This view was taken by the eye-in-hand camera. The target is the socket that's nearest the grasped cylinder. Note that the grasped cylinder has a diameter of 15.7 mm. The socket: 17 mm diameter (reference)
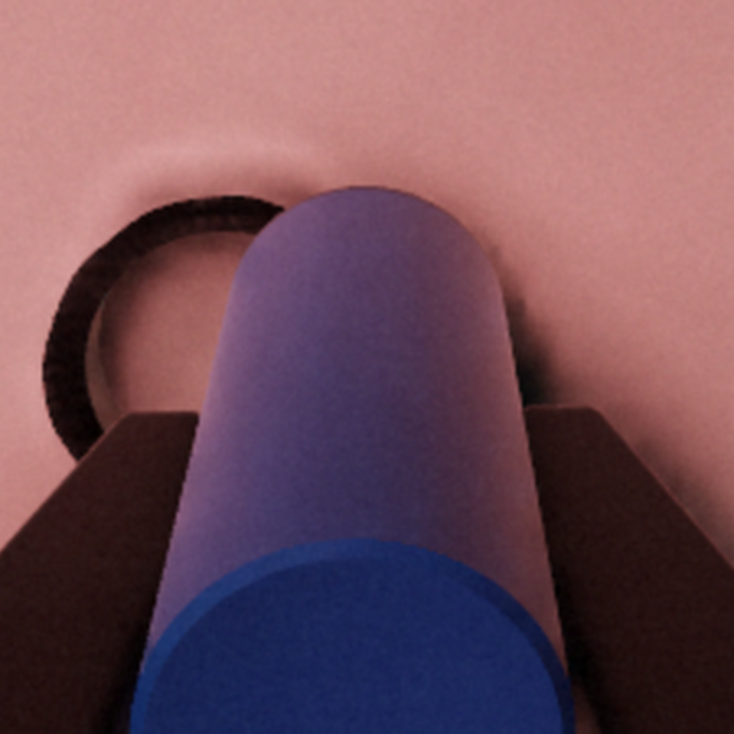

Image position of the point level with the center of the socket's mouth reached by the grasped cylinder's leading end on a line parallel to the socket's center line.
[364, 291]
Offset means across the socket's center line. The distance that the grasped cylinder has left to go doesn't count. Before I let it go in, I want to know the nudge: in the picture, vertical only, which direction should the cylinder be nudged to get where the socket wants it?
Down
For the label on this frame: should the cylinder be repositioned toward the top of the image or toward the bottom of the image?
Bottom
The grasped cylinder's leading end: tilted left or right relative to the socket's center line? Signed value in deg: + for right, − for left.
1
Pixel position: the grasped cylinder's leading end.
[366, 317]
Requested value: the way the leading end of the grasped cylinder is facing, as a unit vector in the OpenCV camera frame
[-0.08, -0.35, 0.93]
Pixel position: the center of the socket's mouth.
[227, 370]
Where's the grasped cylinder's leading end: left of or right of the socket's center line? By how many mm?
8.5 mm right
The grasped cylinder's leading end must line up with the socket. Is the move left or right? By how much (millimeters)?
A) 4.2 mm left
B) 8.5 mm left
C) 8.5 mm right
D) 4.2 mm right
B
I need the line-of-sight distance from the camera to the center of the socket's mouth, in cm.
12.9 cm
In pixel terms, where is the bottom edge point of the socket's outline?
[232, 505]
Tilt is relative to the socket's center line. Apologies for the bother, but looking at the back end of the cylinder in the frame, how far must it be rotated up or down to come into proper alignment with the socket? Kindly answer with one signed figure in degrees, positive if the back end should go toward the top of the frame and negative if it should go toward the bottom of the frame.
+7°
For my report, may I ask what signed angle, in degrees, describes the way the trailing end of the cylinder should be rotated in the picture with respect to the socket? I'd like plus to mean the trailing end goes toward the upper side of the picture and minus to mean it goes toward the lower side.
+7°
